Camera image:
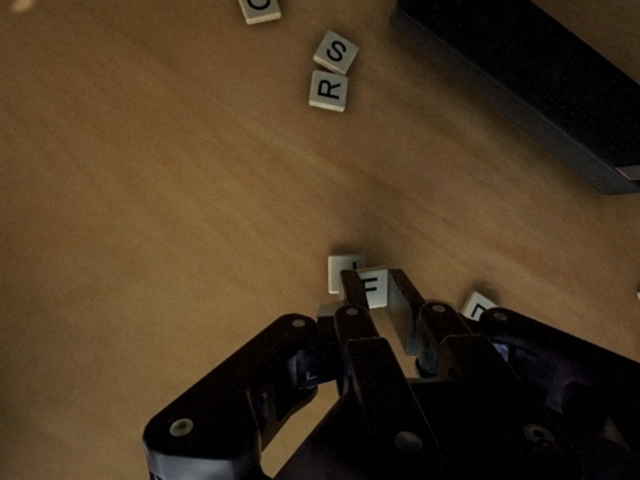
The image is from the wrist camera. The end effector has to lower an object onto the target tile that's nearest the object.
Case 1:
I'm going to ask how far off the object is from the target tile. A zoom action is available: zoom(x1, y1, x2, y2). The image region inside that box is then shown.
zoom(300, 220, 430, 350)
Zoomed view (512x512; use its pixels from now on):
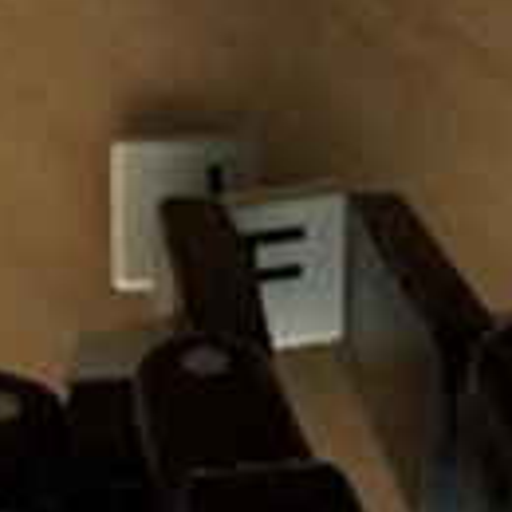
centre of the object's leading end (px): (270, 262)
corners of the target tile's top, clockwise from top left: (114, 133), (262, 134), (267, 287), (117, 290)
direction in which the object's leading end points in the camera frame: [-0.06, -0.23, 0.97]
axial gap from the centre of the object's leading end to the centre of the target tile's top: 7.1 mm
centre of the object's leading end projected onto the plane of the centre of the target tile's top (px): (252, 262)
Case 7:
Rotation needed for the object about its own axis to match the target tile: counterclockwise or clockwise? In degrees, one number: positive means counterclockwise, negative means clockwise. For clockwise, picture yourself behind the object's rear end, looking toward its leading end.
-9
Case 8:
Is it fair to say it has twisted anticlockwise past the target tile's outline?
Yes
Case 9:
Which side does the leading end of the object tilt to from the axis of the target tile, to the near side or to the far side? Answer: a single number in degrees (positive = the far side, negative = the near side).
+9
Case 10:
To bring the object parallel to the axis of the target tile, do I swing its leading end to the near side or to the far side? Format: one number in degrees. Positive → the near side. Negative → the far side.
+9
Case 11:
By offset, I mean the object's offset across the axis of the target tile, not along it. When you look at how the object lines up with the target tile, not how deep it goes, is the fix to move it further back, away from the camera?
No
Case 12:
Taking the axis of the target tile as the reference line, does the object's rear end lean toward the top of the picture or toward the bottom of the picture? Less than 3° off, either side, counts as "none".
down
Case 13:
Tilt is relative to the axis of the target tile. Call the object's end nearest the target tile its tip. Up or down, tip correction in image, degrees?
Down 20°
